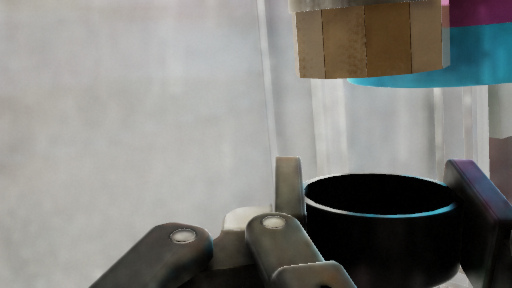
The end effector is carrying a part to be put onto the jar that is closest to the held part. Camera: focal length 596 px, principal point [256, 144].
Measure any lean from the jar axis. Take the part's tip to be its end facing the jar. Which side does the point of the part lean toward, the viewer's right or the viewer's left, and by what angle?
The viewer's right, 4°
